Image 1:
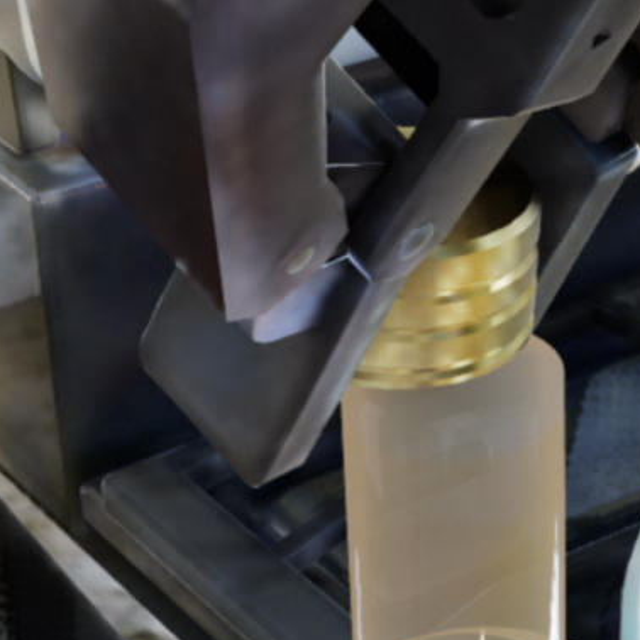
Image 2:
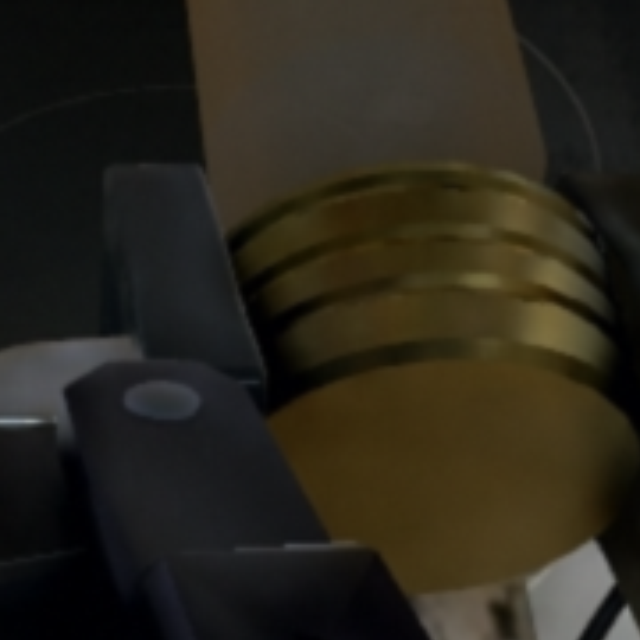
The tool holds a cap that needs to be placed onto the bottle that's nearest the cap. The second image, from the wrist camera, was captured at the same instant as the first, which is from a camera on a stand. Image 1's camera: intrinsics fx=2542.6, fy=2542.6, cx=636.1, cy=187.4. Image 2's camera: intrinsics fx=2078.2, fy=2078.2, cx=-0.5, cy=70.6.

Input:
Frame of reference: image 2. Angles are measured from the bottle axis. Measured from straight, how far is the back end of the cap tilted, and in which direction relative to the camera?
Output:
4.0°, toward the camera
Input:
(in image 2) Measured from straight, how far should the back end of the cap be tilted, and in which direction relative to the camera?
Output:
4.0°, away from the camera
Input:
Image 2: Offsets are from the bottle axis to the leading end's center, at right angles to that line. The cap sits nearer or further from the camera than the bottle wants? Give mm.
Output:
Further, 7.2 mm.
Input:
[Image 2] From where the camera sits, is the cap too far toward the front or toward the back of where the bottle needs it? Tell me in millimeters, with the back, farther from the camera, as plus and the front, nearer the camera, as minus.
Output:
+7.2 mm
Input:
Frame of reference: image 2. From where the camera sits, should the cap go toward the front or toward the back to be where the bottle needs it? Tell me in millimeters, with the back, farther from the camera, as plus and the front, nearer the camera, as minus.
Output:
-7.2 mm
